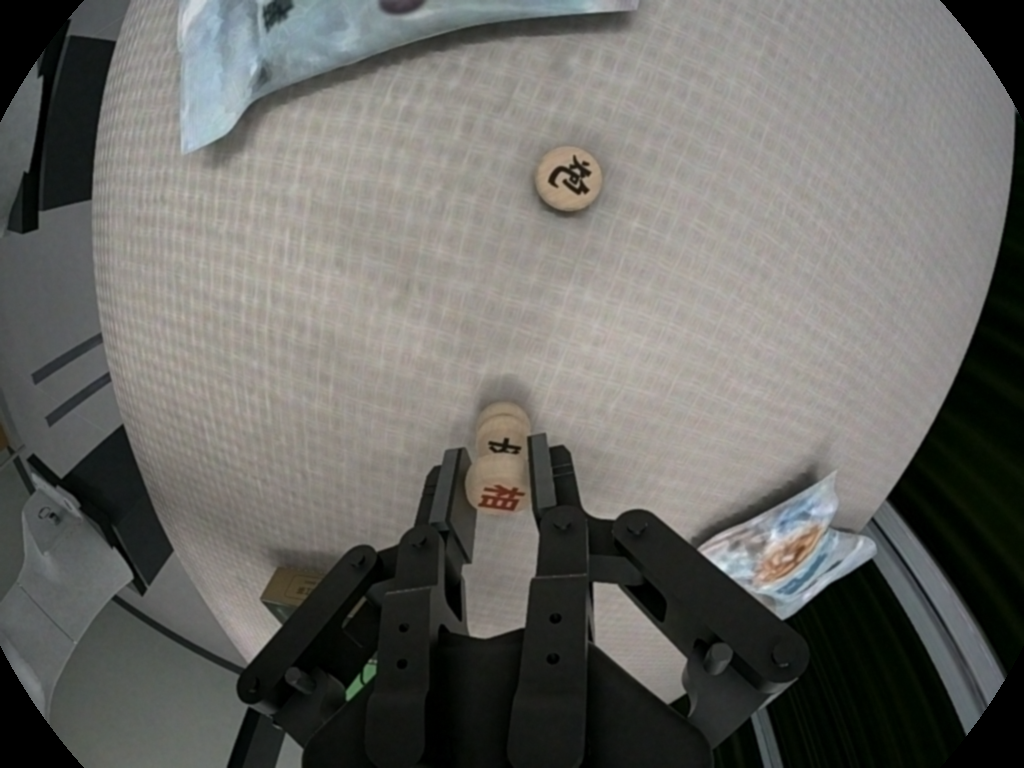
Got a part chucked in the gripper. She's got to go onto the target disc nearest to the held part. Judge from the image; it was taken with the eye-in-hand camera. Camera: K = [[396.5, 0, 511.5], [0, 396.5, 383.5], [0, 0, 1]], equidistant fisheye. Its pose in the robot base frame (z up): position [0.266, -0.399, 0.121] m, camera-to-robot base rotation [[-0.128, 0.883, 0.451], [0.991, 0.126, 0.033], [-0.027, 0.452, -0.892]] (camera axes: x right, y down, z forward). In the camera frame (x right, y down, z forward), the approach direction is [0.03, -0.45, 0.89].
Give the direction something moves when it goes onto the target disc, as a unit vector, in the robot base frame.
[0.00, 0.00, -1.00]
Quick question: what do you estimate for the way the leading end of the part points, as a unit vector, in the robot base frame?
[-0.18, -0.09, -0.98]
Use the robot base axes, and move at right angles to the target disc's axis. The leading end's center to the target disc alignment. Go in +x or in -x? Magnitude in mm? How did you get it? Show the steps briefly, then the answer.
Move right ≈ 0.4 mm, along [-0.05, 1.00, 0.00]
Move away from the camera ≈ 10.8 mm, along [1.00, 0.05, 0.00]
x: 0.4 × -0.05 + 10.8 × 1.0 = 10.8 mm
Answer: +x, 10.8 mm
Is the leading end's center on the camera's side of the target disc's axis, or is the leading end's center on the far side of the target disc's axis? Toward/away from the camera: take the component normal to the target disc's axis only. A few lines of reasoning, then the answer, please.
Leading end at [500, 472], target disc at [503, 450]
Gap along the axis ≈ 27.5 mm
Pushed straight on, it lands at [504, 429]
Its miss has a component of 21.1 px towards the camera
Scale that way ≈ 1.96 px/mm
Offset = 21.1 / 1.96 = 10.8 mm
Answer: camera's side
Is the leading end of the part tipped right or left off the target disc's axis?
left
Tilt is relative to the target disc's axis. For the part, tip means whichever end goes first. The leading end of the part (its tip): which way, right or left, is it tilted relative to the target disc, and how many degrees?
Left, 5°
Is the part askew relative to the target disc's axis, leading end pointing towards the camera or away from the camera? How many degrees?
towards, 11°
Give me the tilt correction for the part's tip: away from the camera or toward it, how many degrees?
Away from the camera, 11°
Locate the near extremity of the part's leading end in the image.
[503, 450]
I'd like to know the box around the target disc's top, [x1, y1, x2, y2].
[476, 428, 531, 471]
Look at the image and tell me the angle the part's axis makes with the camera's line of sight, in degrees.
51°
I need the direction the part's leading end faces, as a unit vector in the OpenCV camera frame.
[-0.04, -0.62, 0.79]
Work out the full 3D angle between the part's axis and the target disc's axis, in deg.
12°
